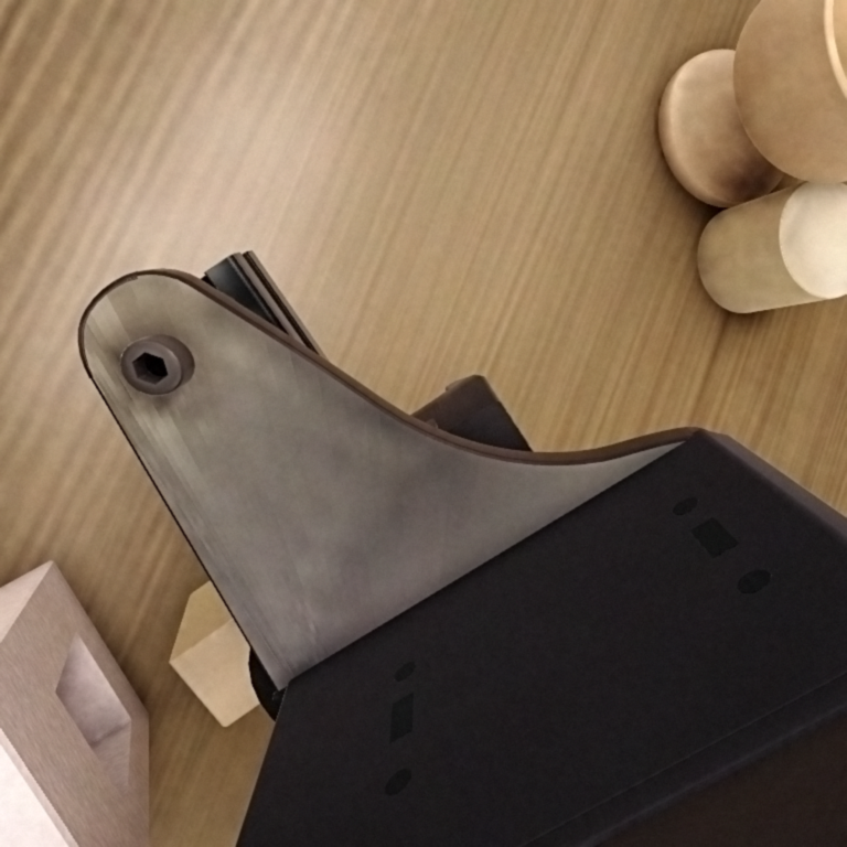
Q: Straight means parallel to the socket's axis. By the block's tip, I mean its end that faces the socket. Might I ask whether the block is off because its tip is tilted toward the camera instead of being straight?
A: No

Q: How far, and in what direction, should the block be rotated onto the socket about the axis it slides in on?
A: 3 degrees clockwise

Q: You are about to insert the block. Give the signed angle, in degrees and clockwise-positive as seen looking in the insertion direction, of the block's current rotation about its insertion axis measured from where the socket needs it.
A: -3°

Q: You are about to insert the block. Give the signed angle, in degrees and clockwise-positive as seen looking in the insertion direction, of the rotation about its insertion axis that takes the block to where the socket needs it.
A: +3°

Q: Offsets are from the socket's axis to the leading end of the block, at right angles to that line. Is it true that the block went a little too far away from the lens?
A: Yes

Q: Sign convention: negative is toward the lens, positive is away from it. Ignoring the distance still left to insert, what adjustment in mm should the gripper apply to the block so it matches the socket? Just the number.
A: -2.5

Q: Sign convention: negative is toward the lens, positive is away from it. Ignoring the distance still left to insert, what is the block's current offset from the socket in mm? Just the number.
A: 2.5

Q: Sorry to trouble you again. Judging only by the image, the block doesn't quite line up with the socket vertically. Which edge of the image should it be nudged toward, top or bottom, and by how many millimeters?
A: Top, 2.1 mm

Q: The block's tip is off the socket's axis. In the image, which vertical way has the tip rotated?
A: Down
